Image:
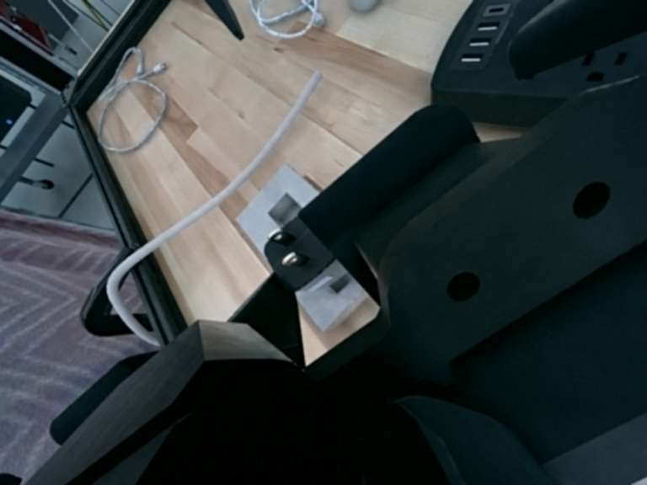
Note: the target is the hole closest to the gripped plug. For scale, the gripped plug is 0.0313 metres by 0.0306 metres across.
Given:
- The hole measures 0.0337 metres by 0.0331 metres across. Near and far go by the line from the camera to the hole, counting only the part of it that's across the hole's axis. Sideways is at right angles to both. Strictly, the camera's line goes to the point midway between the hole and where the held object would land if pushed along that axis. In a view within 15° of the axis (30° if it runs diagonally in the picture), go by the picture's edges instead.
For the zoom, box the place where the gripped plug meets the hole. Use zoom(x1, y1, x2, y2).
zoom(250, 190, 390, 330)
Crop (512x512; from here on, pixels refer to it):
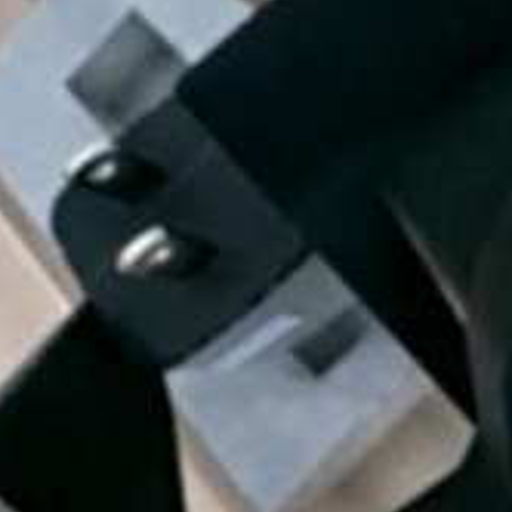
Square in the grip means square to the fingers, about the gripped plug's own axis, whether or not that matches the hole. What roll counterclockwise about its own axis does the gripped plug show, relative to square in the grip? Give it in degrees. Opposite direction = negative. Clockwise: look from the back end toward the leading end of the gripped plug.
0
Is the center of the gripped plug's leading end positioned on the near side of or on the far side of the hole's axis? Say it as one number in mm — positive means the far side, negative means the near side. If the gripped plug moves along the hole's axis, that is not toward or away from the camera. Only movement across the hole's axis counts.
2.2
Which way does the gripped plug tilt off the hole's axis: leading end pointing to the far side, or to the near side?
far side
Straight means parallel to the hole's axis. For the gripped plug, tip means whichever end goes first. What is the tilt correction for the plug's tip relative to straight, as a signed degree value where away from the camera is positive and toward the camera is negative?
-3°
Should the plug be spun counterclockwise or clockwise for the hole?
Counterclockwise
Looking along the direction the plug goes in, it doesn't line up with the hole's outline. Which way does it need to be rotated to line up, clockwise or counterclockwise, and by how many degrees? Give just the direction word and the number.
counterclockwise 8
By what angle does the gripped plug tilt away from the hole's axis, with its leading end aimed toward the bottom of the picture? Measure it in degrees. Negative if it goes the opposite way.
-2
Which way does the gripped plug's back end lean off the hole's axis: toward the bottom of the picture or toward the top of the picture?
down
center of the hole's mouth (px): [307, 267]
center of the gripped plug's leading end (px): [271, 255]
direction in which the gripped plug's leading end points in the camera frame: [0.33, 0.18, 0.93]
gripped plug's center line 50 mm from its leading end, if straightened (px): [117, 187]
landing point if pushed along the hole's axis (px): [296, 266]
